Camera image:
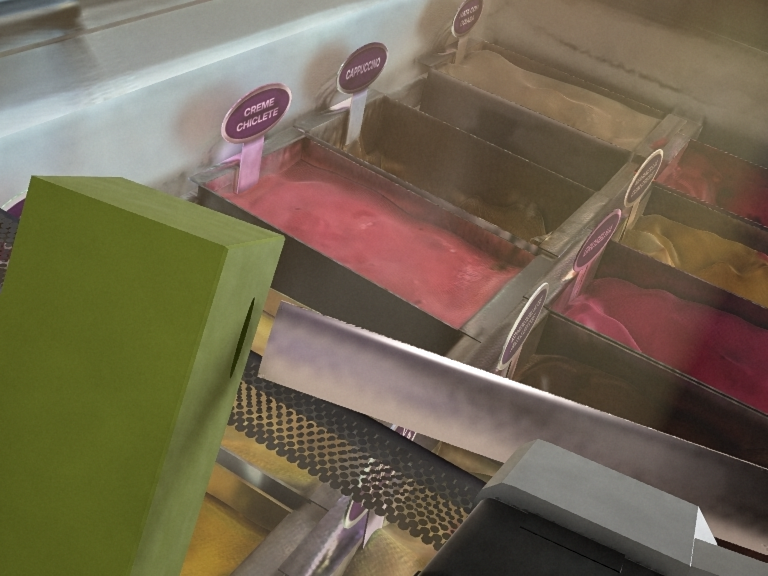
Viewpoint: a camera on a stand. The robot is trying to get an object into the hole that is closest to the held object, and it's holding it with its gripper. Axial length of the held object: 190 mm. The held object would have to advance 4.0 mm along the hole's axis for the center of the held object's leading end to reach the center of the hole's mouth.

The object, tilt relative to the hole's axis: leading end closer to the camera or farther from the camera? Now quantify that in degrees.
6 degrees closer
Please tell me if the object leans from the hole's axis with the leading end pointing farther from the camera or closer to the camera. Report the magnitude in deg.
6 degrees closer
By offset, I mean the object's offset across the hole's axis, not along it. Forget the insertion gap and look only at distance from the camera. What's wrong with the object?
Too far from the camera.
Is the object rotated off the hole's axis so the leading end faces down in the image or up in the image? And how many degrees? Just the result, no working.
2 degrees down
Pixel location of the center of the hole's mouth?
(242,338)
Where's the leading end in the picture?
(269,338)
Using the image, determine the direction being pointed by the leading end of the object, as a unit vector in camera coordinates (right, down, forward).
[-0.94, -0.33, 0.04]
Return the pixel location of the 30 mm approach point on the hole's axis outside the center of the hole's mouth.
(386,393)
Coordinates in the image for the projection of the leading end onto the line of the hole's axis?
(261,345)
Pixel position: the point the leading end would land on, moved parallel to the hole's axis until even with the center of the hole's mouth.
(250,331)
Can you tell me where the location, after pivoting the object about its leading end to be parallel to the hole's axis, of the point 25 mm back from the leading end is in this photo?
(386,383)
